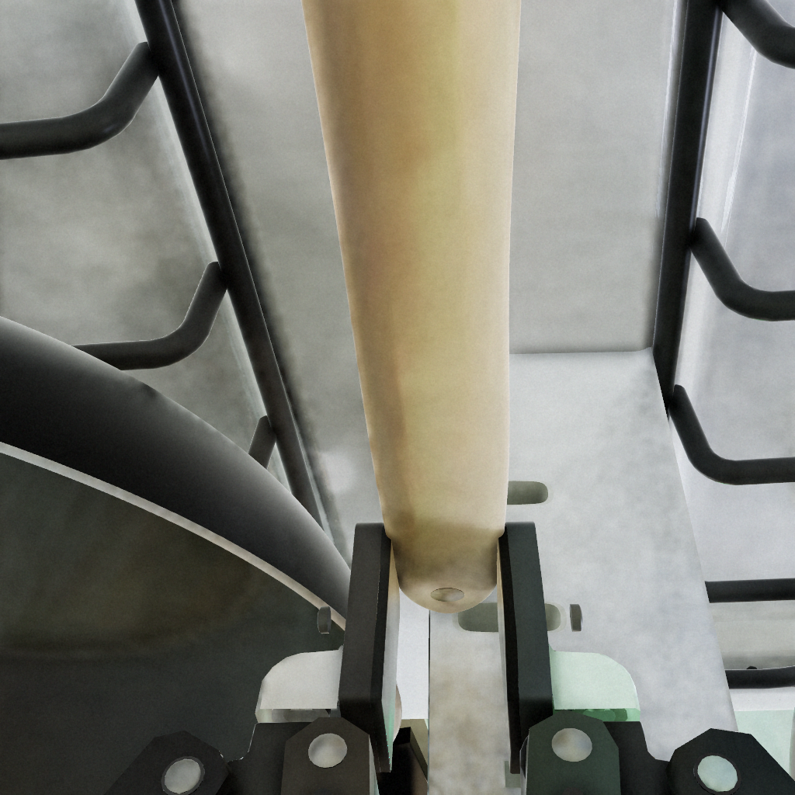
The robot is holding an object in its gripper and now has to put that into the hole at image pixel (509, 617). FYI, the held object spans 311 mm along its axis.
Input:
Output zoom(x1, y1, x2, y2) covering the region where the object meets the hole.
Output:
zoom(240, 315, 720, 795)
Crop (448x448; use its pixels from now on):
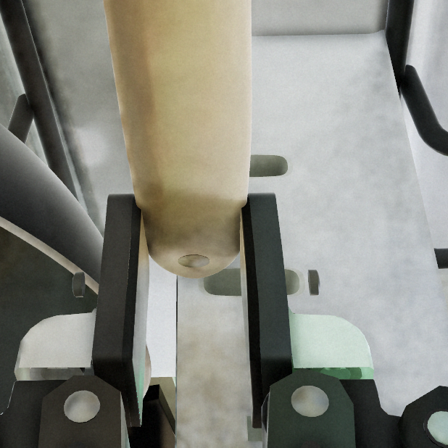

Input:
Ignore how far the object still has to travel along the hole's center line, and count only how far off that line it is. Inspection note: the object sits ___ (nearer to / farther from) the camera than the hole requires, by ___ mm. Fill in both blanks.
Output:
Nearer to, 3.7 mm

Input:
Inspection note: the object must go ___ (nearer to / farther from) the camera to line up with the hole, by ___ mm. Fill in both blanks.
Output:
Farther from, 3.7 mm

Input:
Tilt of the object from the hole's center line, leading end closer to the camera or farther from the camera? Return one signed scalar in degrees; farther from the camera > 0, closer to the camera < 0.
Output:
9

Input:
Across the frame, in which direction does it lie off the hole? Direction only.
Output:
left

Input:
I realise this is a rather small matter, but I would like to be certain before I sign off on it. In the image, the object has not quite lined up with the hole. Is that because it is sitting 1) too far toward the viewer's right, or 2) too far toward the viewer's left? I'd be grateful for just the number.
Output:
2

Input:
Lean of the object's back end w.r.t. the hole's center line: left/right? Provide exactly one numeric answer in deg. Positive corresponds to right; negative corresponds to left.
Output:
-1

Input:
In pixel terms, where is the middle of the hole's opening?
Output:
[251, 282]

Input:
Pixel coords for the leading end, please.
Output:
[195, 266]

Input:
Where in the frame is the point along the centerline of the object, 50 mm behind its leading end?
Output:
[184, 147]

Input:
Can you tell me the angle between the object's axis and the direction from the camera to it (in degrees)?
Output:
23 degrees

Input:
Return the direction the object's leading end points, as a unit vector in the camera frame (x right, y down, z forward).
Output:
[0.08, 0.57, 0.82]

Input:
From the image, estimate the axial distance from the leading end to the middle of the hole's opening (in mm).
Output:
12.1 mm

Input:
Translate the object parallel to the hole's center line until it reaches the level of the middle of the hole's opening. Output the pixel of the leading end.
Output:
[196, 295]

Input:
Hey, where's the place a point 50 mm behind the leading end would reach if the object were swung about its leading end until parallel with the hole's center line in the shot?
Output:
[189, 110]
